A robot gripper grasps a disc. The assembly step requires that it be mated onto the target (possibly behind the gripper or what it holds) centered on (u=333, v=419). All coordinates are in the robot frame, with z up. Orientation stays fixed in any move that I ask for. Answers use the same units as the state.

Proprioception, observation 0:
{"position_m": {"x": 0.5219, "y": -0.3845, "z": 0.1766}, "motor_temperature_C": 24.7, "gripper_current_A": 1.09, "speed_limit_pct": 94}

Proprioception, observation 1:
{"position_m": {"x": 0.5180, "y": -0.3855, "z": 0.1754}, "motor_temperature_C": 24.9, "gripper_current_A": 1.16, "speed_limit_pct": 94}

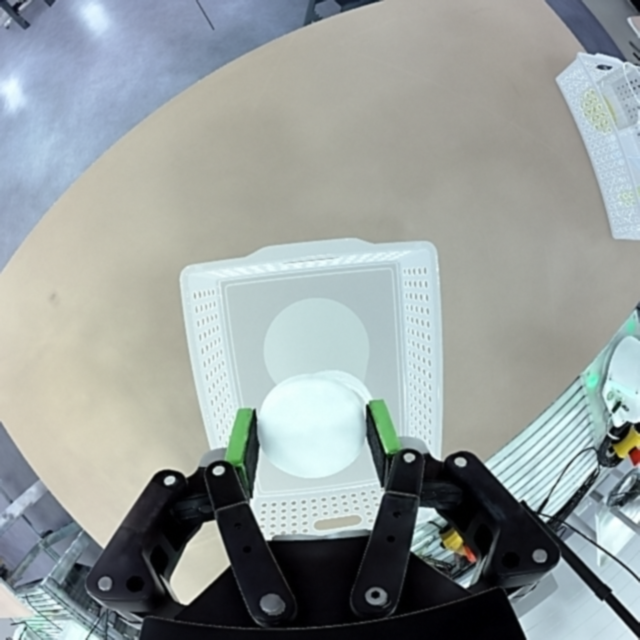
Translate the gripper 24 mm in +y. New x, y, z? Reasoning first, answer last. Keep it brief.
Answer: Now at {"x": 0.5180, "y": -0.3855, "z": 0.1754}
Move by {"x": 0.0000, "y": 0.0240, "z": 0.0000}
x: 0.5180 + 0.0000 = 0.5180
y: -0.3855 + 0.0240 = -0.3615
z: 0.1754 + 0.0000 = 0.1754
=> {"x": 0.5180, "y": -0.3615, "z": 0.1754}

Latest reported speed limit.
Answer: 94%

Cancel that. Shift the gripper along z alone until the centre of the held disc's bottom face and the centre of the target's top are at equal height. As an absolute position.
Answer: {"x": 0.5180, "y": -0.3855, "z": 0.1743}

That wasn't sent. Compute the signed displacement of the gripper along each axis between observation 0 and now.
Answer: {"x": -0.0039, "y": -0.0010, "z": -0.0012}
